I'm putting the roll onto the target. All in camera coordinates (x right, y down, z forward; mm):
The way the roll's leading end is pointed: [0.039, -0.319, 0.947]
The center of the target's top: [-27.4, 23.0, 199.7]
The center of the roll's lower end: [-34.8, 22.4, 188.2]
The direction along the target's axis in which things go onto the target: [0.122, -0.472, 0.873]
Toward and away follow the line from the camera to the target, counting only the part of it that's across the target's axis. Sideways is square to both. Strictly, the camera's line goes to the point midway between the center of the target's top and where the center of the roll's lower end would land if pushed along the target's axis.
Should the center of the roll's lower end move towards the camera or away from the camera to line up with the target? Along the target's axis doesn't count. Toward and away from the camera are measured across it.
Away

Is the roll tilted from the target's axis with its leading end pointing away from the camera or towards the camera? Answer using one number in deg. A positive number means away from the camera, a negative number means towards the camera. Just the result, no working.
11

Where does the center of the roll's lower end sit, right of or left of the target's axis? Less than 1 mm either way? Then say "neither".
Left
